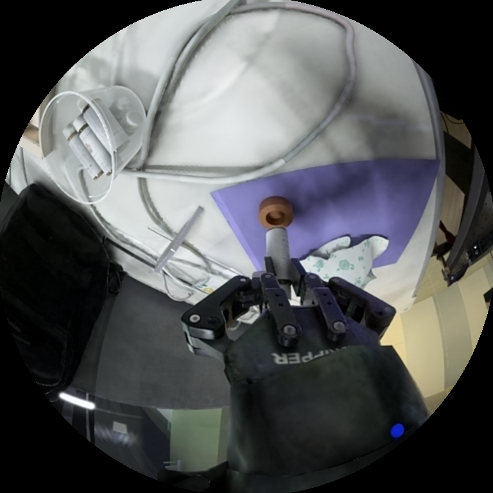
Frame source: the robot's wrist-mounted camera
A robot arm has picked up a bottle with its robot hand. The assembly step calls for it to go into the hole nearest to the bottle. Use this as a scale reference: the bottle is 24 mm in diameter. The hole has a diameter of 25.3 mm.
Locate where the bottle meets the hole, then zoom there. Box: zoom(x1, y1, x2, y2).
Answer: zoom(210, 150, 340, 280)
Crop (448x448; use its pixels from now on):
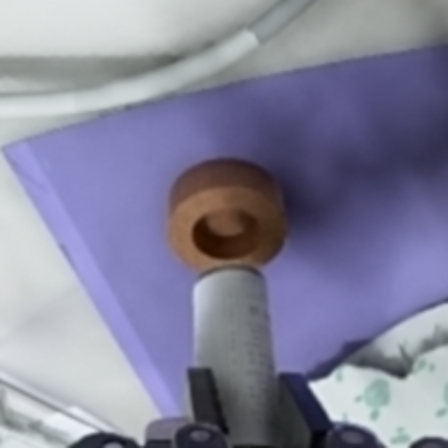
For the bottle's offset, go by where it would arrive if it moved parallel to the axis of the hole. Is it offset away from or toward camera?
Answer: Toward
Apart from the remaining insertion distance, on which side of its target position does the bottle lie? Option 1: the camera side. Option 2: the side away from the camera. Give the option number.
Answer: 1
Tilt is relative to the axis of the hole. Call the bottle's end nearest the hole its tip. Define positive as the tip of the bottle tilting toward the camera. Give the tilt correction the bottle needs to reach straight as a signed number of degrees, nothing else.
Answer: -9.0
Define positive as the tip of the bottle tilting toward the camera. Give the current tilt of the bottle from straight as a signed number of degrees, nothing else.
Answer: 9.0
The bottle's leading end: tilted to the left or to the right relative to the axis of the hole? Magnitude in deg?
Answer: Left, 0.9°
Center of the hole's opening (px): (227, 235)
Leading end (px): (230, 282)
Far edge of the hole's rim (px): (228, 260)
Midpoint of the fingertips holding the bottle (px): (240, 400)
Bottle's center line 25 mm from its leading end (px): (235, 352)
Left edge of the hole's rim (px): (191, 237)
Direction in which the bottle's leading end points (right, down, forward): [0.03, -0.88, 0.48]
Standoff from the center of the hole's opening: 24 mm
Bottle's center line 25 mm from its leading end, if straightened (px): (233, 345)
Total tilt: 9.0°
